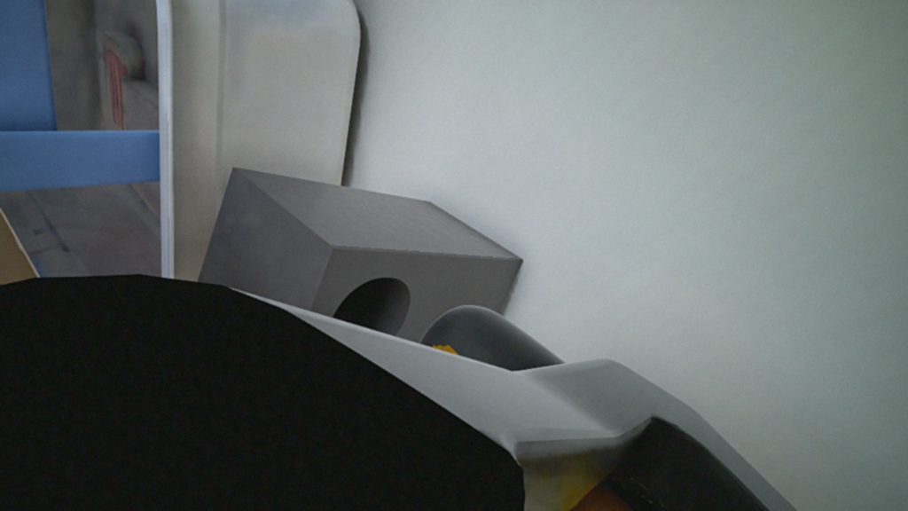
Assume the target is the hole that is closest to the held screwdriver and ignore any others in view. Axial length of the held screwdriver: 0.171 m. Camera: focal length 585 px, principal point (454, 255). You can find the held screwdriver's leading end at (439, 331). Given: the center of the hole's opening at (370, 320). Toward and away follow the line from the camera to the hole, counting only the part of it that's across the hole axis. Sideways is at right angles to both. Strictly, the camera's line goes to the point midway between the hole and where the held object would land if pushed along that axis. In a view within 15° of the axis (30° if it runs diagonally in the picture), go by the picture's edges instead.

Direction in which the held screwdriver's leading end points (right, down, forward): [-0.68, -0.56, 0.47]
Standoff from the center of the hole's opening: 21.0 mm
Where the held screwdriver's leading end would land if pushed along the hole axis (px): (356, 265)

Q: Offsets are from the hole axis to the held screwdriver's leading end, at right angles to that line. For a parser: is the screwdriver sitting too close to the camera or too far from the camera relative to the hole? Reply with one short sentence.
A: It is too close to the camera.

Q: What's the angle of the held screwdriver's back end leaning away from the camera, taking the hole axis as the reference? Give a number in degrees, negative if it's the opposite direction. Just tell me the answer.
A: 7

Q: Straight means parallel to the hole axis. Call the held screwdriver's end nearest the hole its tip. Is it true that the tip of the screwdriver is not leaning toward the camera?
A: No

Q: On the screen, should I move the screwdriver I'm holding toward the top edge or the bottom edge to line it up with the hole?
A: bottom

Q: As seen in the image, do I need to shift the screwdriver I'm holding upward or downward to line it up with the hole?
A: downward
